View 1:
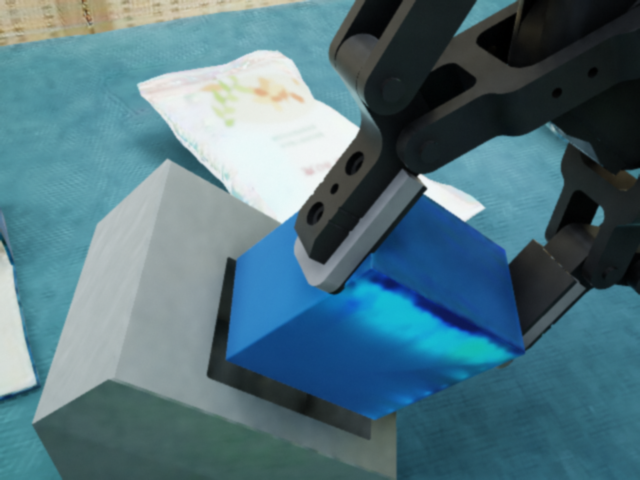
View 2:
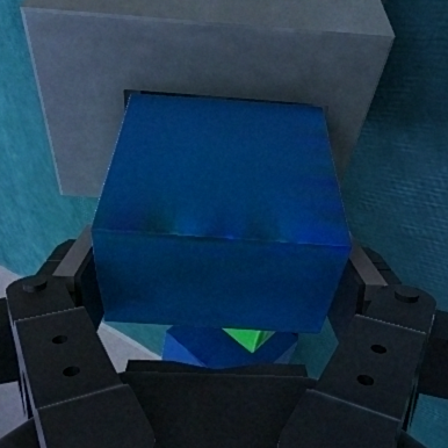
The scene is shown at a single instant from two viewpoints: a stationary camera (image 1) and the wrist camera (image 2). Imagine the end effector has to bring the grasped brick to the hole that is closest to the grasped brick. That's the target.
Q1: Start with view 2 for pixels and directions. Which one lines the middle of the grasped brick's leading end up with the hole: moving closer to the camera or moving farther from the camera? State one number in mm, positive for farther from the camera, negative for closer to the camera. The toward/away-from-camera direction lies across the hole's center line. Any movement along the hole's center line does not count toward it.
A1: +2.6
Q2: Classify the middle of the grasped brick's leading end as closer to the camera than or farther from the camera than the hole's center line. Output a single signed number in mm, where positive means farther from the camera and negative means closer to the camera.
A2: -2.6
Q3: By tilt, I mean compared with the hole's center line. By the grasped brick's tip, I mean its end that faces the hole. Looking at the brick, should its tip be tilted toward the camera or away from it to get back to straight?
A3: toward
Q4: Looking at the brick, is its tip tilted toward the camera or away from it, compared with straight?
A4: away
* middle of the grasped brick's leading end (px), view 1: (307, 341)
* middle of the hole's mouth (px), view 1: (300, 350)
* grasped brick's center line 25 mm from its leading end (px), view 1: (358, 311)
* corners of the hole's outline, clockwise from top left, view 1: (227, 256), (373, 330), (371, 441), (206, 377)
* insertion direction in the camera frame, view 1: [-0.66, 0.40, 0.64]
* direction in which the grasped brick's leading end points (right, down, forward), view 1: [-0.66, 0.46, 0.59]
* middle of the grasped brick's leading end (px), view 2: (222, 146)
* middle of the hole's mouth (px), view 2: (221, 146)
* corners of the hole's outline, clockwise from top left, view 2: (123, 89), (330, 104), (303, 195), (129, 182)
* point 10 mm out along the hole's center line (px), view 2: (221, 165)
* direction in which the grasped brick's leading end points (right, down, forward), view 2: [0.03, -0.69, 0.72]
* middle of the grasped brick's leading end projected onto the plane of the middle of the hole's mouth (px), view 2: (222, 141)
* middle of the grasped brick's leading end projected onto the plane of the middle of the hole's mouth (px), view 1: (301, 343)
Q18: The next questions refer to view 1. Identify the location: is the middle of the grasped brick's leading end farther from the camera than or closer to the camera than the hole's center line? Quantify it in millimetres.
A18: 1.8 mm farther
